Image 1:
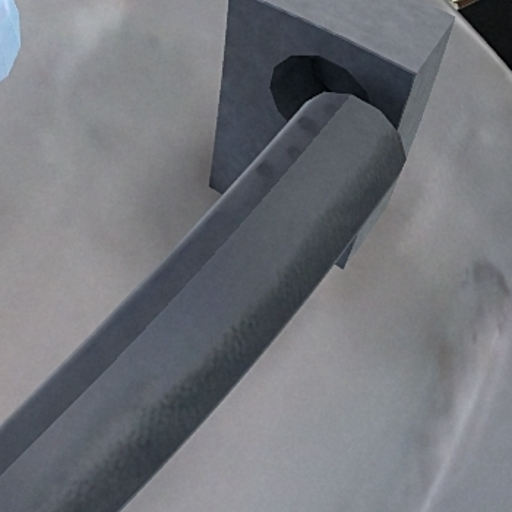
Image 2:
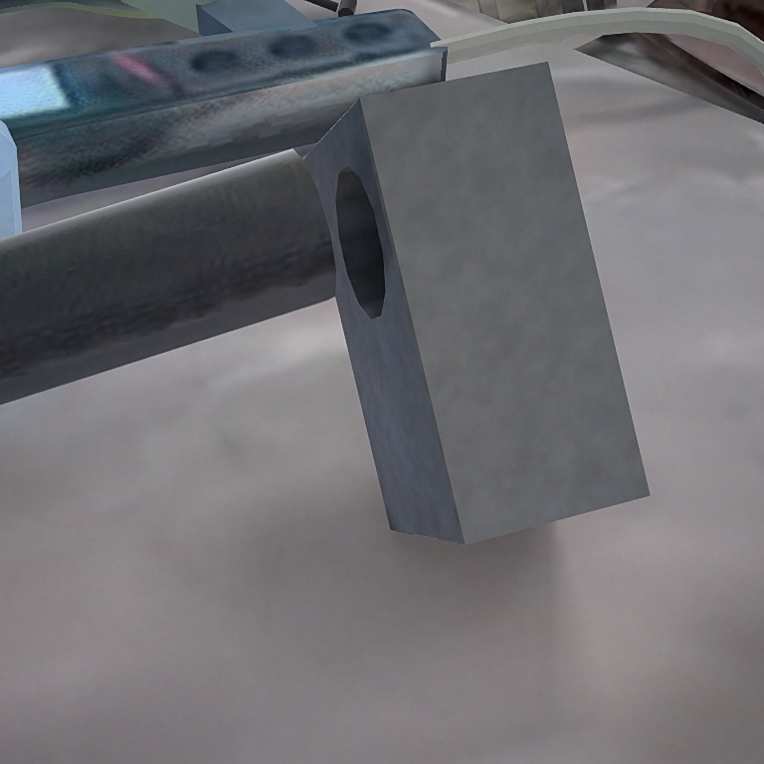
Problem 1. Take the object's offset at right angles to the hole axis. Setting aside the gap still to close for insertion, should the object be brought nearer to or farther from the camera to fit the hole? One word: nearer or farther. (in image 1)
farther
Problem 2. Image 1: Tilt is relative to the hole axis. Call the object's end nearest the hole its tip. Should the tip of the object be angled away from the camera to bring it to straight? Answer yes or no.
yes
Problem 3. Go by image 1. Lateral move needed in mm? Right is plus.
-15.8 mm
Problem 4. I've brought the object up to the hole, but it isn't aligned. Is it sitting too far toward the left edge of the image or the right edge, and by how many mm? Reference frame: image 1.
The right edge, 15.8 mm
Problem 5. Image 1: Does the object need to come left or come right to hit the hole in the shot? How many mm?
Left, 15.8 mm
